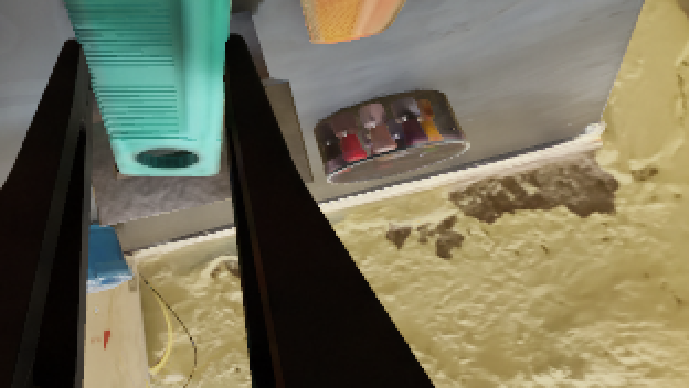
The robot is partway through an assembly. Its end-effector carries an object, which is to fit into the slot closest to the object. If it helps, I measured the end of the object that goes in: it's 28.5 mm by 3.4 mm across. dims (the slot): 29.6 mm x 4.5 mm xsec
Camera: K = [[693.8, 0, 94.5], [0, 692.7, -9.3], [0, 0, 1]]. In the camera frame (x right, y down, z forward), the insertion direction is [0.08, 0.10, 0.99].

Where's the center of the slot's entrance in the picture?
(159, 163)

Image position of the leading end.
(169, 170)

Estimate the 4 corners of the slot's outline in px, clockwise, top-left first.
(111, 166), (204, 146), (207, 160), (114, 180)

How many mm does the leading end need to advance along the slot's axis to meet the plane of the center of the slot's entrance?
Unclear when looking along the axis: probably 1 to 24 mm. A look from the side would settle it.

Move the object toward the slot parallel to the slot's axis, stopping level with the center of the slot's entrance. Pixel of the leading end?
(167, 161)

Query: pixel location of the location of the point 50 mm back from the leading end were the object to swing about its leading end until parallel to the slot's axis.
(176, 207)

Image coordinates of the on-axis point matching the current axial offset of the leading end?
(160, 171)

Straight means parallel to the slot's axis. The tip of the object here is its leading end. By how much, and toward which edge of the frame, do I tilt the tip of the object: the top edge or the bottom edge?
26° toward the top edge

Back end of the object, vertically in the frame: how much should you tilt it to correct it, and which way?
26°, down

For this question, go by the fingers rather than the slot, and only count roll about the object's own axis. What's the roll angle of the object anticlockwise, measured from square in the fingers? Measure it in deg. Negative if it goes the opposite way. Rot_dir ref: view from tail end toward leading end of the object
-1

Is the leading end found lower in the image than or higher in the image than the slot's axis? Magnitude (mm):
higher, 0.5 mm

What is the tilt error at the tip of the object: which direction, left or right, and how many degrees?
Right, 4°

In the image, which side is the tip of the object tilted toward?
Right

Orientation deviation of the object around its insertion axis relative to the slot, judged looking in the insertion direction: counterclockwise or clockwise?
clockwise

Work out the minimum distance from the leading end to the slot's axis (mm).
2.7 mm
